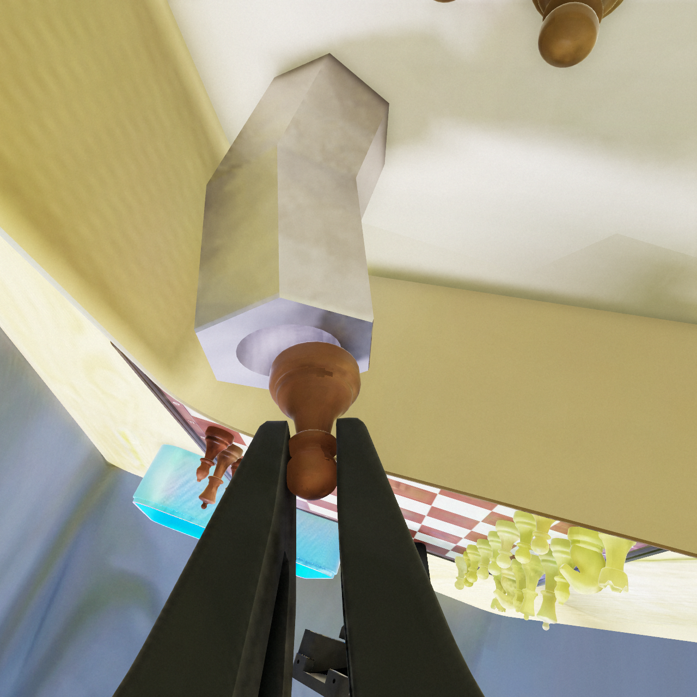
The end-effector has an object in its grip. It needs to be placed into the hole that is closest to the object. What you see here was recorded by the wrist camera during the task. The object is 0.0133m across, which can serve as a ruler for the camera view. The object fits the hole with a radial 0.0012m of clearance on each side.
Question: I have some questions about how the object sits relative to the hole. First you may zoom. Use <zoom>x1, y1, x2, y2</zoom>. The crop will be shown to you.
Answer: <zoom>200, 310, 470, 580</zoom>
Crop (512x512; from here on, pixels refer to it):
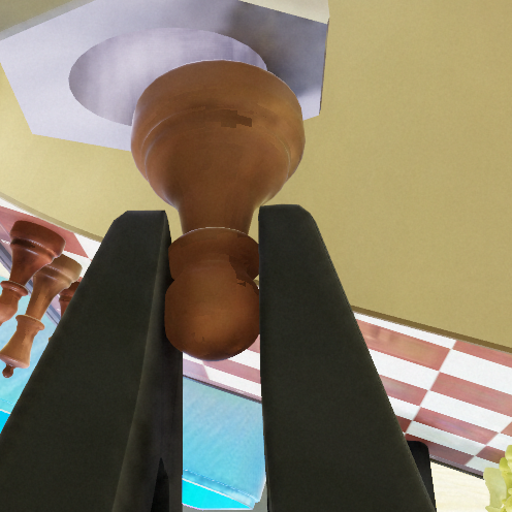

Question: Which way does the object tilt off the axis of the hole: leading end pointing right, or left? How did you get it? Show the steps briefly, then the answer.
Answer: Leading end at (218, 118)
20 mm back along its center line: (217, 349)
If it were straight, that would be at (232, 379)
The difference has a component of 15.1 px left
At about 15.35 px/mm, that's 15.1 / 15.35 = 1.0 mm
Its tail end leans asin(1.0 / 20) = 3° that way, so its leading end points right
Final answer: right

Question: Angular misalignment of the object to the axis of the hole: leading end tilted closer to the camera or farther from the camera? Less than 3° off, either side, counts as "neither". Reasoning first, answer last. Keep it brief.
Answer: If it were straight, the object would be seen about 62° from end-on
It's seen about 47° from end-on
Its tail end leans 62 - 47 = 15° closer to the camera, so its leading end points farther from the camera
Final answer: farther

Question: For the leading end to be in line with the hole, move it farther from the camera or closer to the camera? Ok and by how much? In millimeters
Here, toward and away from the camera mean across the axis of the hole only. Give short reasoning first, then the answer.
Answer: Leading end at (218, 118), hole at (169, 82)
Gap along the axis ≈ 3.1 mm
Pushed straight in, it lands at (216, 83)
Its miss has a component of 2.9 px farther from the camera
Scale that way ≈ 6.42 px/mm
Offset = 2.9 / 6.42 = 0.5 mm
Final answer: 0.5 mm closer
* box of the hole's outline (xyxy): [69, 28, 268, 128]
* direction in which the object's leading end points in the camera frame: [-0.04, -0.70, 0.71]
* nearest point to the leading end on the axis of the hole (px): (170, 117)
